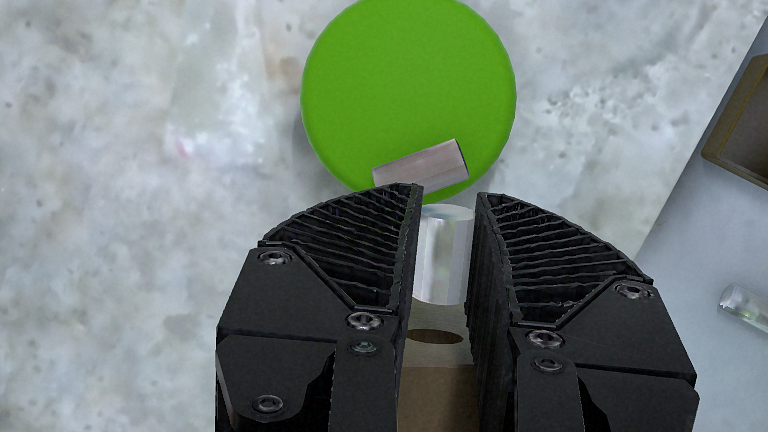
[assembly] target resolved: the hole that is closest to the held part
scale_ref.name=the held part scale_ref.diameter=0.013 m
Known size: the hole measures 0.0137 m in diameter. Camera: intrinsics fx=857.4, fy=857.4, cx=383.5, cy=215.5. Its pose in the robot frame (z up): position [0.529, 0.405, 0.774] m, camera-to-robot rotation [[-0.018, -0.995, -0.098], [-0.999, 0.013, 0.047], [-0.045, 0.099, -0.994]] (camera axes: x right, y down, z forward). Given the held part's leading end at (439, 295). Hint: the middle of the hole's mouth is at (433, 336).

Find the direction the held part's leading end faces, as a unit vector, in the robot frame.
[-0.98, 0.10, -0.17]
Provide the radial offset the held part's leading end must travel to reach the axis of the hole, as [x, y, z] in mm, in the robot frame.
[0.0, 0.5, -2.4]
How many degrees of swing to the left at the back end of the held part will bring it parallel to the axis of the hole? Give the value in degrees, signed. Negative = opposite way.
0.9
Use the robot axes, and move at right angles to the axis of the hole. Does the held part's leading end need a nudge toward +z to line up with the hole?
No
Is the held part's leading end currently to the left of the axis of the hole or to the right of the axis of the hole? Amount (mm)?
Right, 0.6 mm
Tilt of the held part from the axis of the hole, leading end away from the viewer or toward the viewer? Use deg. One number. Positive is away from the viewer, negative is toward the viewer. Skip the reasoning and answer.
9.6
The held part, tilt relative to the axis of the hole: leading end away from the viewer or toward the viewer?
Away
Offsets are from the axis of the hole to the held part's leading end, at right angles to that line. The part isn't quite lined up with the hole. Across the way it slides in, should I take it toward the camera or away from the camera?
away
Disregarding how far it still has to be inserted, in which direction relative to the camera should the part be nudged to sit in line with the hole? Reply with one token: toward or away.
away
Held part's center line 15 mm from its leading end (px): (445, 229)
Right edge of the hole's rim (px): (464, 339)
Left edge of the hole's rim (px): (402, 333)
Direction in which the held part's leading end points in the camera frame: [-0.08, 0.96, 0.27]
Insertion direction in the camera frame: [-0.08, 0.99, 0.10]
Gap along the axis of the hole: 9.6 mm
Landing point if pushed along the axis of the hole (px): (435, 339)
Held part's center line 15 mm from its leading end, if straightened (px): (444, 227)
